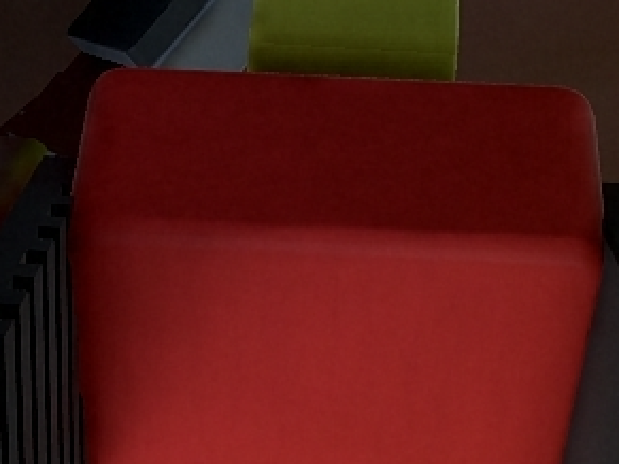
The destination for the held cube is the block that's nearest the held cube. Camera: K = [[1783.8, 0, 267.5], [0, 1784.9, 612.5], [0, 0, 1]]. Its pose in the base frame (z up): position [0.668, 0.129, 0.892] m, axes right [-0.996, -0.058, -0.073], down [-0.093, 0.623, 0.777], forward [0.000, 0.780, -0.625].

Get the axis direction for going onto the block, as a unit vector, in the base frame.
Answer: [0.00, 0.00, -1.00]
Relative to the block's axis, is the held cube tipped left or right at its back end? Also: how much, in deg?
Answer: 1.3° right
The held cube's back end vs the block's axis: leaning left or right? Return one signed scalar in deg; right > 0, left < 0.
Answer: 1.3
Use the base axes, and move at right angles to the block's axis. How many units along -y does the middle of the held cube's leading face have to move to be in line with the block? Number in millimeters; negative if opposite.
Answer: -2.5
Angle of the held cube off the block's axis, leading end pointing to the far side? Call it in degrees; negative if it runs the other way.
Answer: -0.7
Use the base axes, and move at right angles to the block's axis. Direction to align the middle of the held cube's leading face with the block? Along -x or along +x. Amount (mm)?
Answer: 0.6 mm -x
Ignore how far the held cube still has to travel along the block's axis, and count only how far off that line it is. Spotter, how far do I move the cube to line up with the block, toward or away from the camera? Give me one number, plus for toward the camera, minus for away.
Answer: -2.5 mm
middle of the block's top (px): (341, 228)
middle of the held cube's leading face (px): (331, 263)
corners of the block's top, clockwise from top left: (244, 42), (461, 54), (423, 383), (242, 372)
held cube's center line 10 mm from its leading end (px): (327, 372)
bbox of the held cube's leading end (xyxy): [88, 55, 599, 434]
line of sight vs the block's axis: 39.0°
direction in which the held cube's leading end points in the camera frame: [0.05, -0.79, 0.62]
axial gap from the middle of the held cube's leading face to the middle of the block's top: 6.7 mm
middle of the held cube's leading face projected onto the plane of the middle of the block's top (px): (336, 198)
